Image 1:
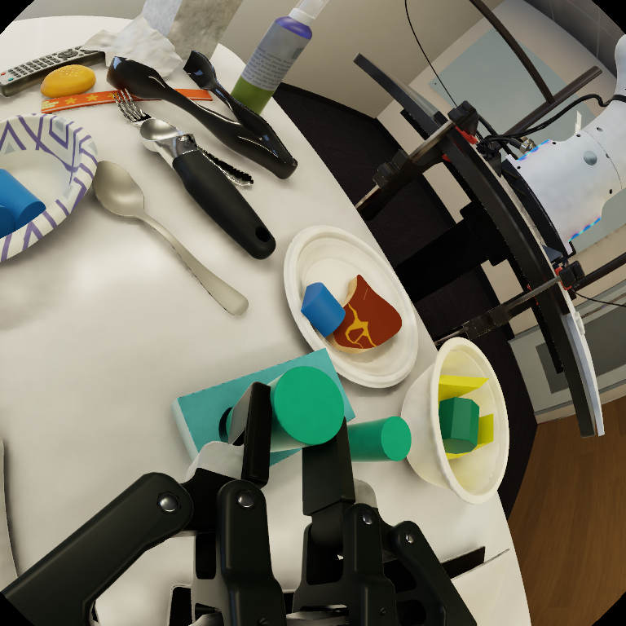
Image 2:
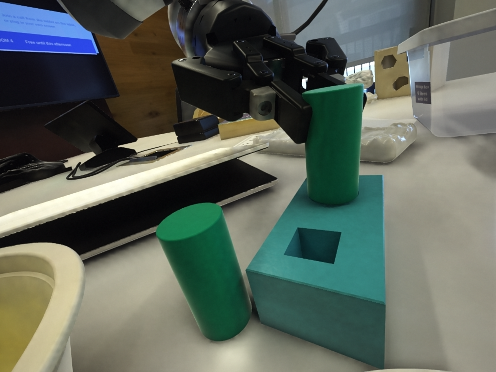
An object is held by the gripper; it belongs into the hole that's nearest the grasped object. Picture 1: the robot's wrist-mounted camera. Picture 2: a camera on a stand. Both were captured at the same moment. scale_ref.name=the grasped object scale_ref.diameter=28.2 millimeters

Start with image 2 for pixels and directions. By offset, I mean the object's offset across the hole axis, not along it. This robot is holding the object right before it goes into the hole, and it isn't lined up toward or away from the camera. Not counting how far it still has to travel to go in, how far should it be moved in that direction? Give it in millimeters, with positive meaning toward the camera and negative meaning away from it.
-3 mm
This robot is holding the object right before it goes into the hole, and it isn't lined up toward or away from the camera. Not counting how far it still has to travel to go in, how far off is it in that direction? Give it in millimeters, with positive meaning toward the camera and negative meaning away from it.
+3 mm
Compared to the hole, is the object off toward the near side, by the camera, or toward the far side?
Toward the near side, 3 mm.
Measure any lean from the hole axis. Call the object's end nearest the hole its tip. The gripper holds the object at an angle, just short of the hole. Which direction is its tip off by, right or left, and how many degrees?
Left, 4 degrees
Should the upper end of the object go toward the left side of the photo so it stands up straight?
Yes
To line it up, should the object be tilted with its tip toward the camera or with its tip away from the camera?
Tilt it 2° with its tip toward the camera.
